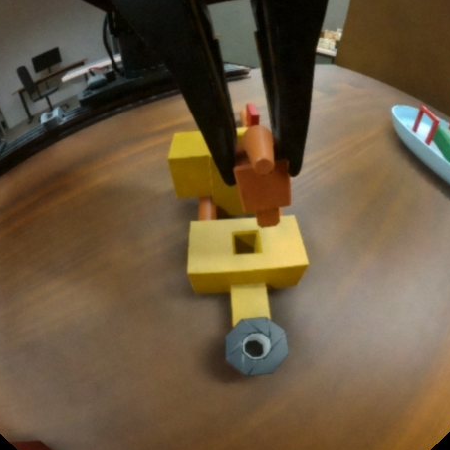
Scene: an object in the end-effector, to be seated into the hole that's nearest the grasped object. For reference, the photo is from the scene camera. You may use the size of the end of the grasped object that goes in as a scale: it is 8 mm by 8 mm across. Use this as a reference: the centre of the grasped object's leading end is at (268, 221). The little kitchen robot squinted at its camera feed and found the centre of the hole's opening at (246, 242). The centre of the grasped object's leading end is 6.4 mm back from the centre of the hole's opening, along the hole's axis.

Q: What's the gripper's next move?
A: Swing the object's top 11 degrees right, pivoting on its bottom. Turn it 4 degrees counterclockwise, as seen from its top. Shift the object 7.0 mm left and 6.0 mm to the near side. Then guide it straight in.
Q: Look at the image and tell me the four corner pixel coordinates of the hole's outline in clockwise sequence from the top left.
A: (233, 232), (257, 231), (260, 251), (234, 253)
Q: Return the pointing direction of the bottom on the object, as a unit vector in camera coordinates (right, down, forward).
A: [0.22, 0.72, 0.66]
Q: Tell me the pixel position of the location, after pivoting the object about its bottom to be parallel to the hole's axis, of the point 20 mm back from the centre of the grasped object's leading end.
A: (274, 180)
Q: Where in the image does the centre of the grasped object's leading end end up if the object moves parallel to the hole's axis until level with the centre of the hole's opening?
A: (266, 231)
